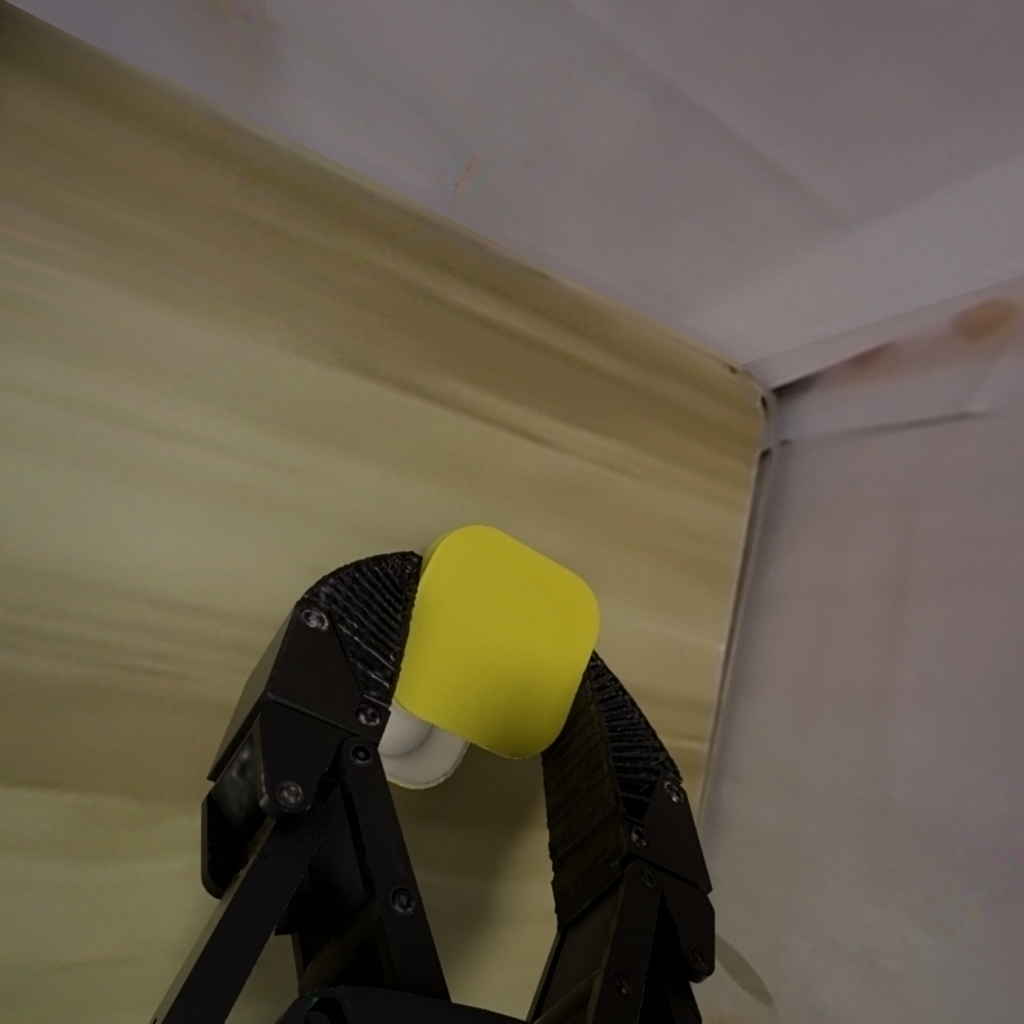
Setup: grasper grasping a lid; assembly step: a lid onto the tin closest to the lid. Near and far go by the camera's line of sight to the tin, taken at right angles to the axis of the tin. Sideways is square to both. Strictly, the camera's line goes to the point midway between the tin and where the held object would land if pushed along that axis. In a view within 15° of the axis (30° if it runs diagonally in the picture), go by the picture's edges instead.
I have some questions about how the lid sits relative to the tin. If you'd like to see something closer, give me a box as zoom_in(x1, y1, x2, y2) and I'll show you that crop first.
zoom_in(250, 320, 780, 850)
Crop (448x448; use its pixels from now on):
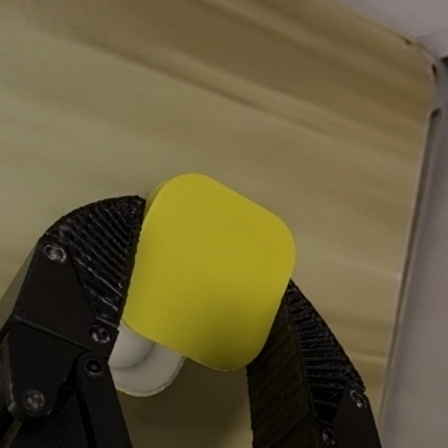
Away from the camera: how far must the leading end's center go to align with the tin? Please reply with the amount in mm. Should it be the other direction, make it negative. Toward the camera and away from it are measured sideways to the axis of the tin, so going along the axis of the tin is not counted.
-8.5
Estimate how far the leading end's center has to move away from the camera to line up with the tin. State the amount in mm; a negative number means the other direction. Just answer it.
-8.5
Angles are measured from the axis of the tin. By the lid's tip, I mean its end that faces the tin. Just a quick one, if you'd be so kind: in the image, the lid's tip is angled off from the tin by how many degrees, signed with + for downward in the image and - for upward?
+6°
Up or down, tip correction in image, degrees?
Up 6°
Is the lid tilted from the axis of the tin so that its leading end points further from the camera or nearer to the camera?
Further
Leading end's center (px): (200,269)
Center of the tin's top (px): (134,309)
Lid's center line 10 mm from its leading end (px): (211,270)
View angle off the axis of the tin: 21°
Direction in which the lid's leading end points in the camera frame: [-0.39, 0.17, 0.90]
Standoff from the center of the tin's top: 15.8 mm
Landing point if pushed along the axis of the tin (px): (182,263)
